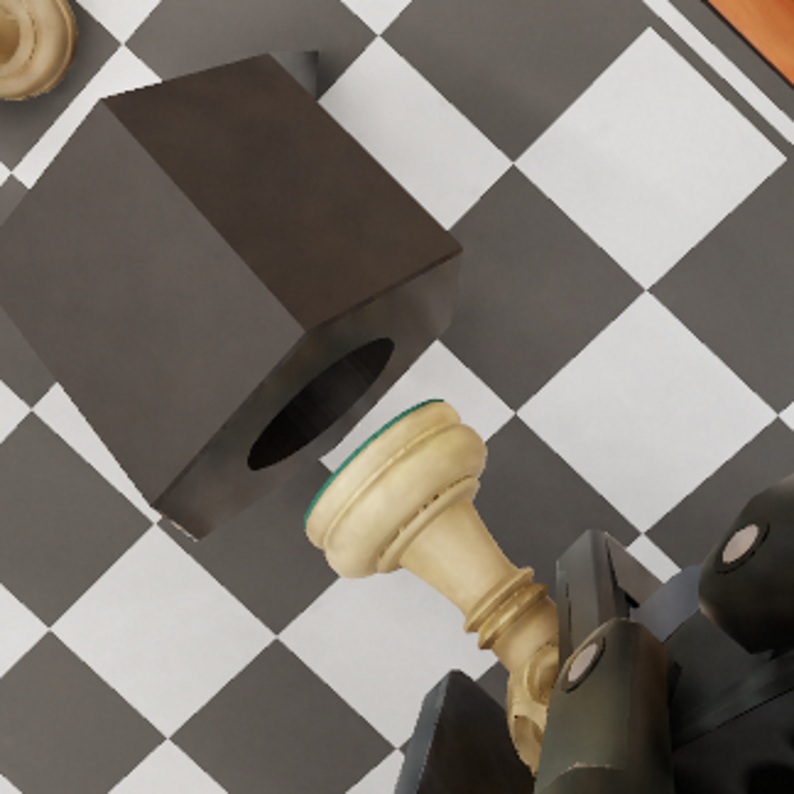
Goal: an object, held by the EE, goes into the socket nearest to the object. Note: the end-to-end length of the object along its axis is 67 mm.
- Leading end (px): [375, 463]
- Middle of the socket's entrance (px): [324, 403]
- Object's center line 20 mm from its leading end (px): [472, 574]
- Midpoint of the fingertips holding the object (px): [571, 671]
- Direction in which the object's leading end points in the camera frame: [-0.64, -0.62, 0.46]
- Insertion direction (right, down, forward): [-0.65, -0.67, 0.36]
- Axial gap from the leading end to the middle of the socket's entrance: 11.8 mm
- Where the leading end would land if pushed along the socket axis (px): [323, 402]
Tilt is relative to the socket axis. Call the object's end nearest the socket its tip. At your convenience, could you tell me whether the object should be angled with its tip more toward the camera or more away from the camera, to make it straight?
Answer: Toward
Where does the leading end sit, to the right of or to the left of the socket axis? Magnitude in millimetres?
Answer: 0.1 mm left
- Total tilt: 6°
